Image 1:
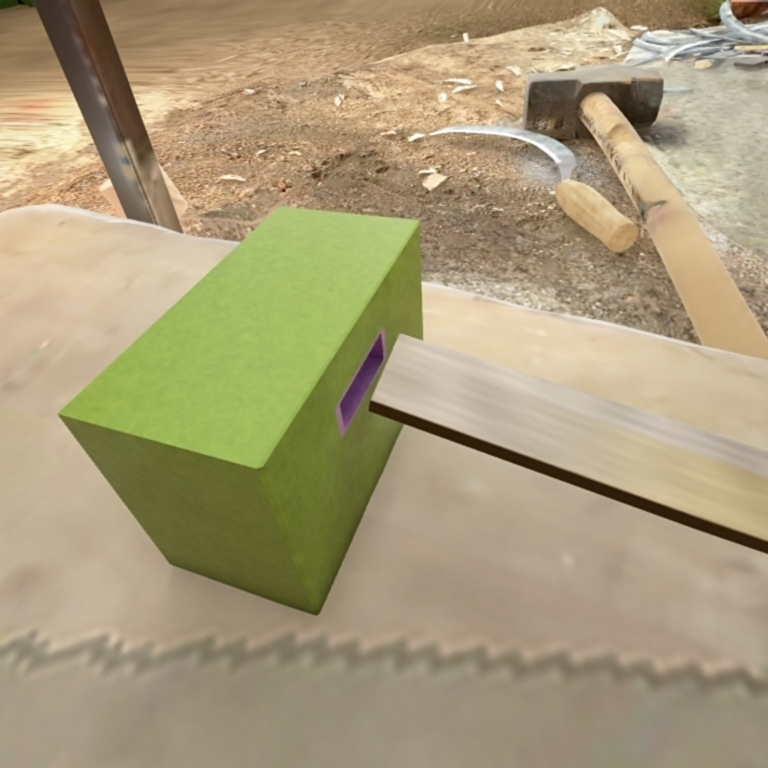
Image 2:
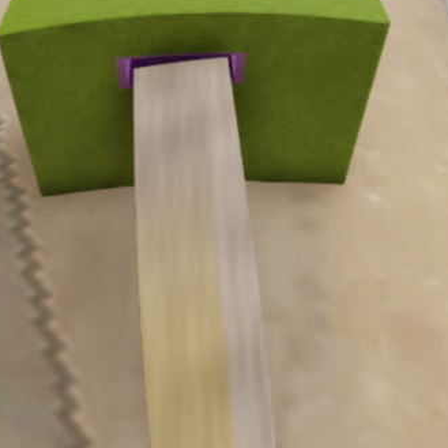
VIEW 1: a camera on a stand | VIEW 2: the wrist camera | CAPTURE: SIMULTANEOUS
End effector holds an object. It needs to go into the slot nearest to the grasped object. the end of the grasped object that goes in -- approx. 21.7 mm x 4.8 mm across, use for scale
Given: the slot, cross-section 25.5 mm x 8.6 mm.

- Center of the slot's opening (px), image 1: (363, 379)
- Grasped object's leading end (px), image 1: (384, 370)
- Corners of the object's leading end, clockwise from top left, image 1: (399, 332), (396, 345), (368, 411), (370, 399)
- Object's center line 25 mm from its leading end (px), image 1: (489, 406)
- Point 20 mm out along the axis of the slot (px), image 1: (445, 395)
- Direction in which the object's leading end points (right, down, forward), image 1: [-0.94, -0.32, 0.10]
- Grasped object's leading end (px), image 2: (181, 67)
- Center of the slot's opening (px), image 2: (180, 69)
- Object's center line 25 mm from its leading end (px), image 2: (186, 144)
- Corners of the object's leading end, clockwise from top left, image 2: (133, 68), (227, 56), (228, 69), (136, 80)
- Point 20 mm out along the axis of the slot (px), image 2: (180, 113)
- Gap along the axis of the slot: 5.5 mm
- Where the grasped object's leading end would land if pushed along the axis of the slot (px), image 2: (181, 56)
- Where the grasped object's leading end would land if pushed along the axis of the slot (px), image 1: (362, 366)
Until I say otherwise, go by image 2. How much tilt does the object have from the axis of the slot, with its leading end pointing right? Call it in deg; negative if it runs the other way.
-2
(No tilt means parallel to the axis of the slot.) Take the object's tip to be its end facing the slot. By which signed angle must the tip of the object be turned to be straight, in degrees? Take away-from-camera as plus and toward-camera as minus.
+13°
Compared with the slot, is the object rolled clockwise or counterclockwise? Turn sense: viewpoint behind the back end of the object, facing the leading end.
Counterclockwise
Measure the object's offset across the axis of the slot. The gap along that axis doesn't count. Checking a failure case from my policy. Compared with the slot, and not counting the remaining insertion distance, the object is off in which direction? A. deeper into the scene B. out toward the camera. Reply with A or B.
B
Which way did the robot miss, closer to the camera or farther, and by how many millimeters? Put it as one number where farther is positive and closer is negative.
-4.1 mm
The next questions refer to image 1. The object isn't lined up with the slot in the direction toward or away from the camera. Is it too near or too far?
Too near
